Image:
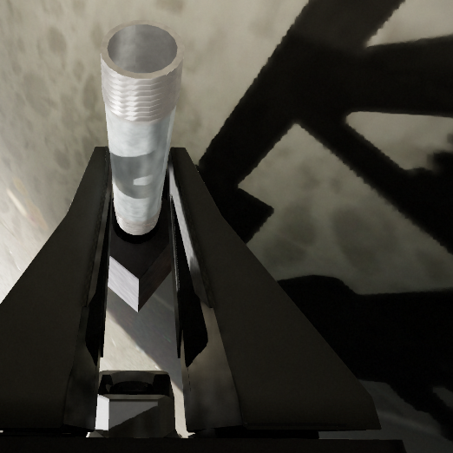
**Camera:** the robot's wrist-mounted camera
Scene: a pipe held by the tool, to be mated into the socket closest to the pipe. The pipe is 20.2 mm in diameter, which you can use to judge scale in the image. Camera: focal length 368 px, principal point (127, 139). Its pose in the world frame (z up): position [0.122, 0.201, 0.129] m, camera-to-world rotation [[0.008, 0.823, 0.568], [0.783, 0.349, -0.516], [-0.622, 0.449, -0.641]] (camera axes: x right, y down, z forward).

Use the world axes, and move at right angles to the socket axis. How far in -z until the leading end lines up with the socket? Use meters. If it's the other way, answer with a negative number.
-0.0016
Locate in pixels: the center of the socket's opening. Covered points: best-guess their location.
(135, 220)
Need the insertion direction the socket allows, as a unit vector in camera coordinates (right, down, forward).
[0.01, 0.64, 0.77]
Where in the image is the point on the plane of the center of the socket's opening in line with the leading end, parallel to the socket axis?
(137, 217)
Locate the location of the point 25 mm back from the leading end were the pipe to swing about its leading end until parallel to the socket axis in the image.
(137, 184)
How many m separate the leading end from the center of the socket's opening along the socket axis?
0.0028 m
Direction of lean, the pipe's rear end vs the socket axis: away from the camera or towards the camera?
Towards
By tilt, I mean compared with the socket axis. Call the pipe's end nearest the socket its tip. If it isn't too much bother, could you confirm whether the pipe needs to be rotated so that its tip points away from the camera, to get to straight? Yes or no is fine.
No
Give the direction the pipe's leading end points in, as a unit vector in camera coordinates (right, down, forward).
[0.01, 0.55, 0.84]
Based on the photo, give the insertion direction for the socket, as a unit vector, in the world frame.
[0.96, -0.16, -0.22]
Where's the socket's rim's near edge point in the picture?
(135, 243)
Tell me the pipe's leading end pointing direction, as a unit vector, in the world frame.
[0.93, -0.23, -0.30]
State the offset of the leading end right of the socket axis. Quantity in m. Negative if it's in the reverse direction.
0.0005
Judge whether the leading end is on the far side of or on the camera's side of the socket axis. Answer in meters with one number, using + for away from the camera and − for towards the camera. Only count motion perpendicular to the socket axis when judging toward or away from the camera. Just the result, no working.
0.0016
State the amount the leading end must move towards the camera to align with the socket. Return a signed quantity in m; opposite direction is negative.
0.0016
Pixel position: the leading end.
(137, 214)
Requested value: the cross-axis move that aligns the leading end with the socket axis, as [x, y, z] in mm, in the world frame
[0.4, 0.5, 1.6]
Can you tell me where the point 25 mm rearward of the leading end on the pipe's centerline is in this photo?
(137, 190)
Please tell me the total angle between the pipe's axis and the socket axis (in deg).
6
